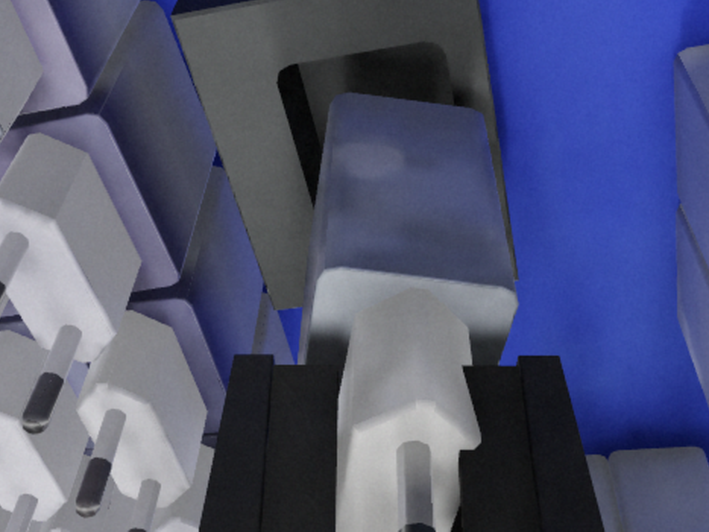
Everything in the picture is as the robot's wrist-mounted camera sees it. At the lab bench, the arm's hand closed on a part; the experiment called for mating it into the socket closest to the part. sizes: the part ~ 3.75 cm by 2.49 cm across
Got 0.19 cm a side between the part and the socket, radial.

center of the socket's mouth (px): (379, 155)
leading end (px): (390, 192)
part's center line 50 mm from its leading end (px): (396, 431)
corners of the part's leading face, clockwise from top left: (332, 87), (488, 107), (441, 284), (305, 267)
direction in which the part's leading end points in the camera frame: [0.05, -0.57, 0.82]
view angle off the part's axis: 36°
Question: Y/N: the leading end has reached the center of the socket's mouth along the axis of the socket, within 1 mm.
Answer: no
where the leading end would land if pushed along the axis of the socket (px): (391, 160)
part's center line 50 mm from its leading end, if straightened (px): (389, 433)
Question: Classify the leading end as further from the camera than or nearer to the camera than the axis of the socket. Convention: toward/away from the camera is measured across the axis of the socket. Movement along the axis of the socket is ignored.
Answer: further
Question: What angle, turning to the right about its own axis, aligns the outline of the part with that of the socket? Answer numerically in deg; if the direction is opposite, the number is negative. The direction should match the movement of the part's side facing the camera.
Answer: -20
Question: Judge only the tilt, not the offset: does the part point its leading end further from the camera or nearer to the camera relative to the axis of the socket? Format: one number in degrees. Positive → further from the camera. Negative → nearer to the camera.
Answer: 0
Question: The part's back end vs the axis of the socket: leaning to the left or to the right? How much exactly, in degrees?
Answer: right, 1°
